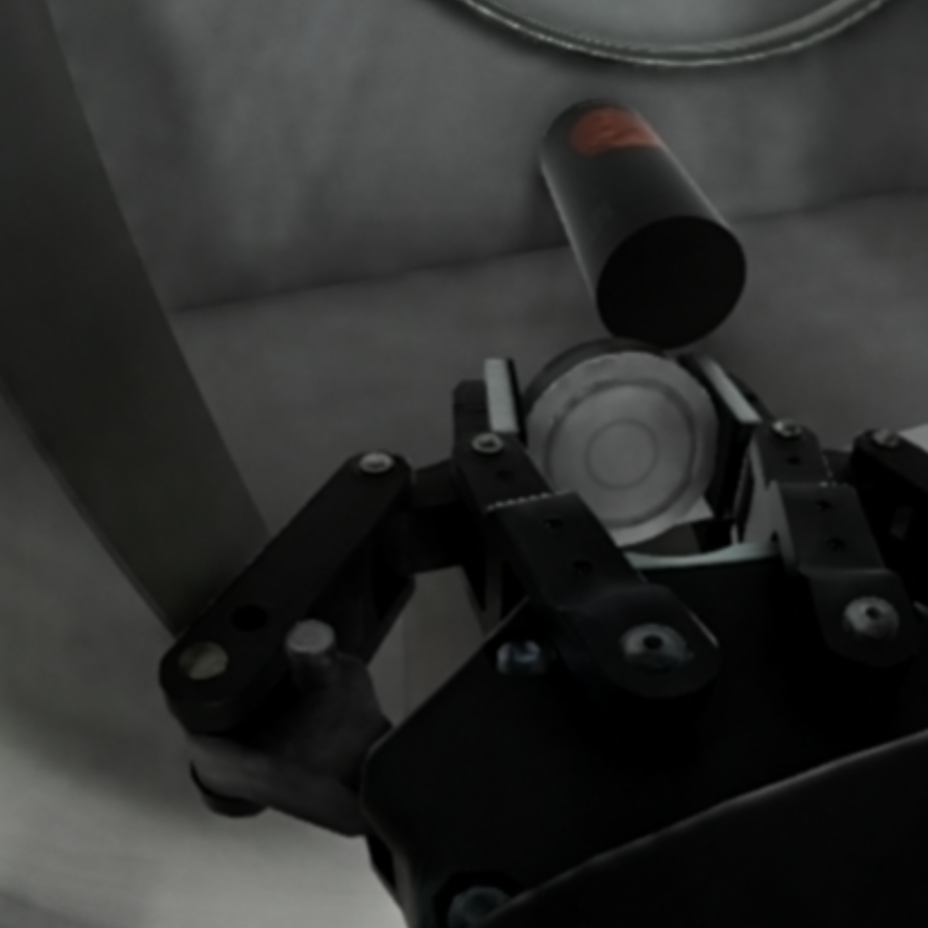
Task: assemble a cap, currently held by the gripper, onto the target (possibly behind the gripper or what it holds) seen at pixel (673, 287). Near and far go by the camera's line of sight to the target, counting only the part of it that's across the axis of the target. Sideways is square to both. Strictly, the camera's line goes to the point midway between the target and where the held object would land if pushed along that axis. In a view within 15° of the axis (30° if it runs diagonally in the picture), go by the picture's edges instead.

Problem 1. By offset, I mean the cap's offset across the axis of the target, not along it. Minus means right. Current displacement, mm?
26.2 mm
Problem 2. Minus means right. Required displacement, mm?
-26.2 mm
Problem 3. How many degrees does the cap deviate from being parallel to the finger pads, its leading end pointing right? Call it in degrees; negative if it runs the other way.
0
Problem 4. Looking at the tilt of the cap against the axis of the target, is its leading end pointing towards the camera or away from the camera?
Away
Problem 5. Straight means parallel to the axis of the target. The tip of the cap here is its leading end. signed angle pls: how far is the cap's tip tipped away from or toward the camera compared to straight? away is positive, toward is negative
+22°
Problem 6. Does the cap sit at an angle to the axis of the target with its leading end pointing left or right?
Left
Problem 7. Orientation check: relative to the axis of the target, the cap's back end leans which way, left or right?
Right
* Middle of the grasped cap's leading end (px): [608, 432]
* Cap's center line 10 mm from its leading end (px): [619, 449]
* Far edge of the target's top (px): [693, 343]
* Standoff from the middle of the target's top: 39.9 mm
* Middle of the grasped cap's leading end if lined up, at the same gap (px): [727, 391]
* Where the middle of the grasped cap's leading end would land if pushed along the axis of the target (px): [573, 320]
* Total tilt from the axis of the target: 24°
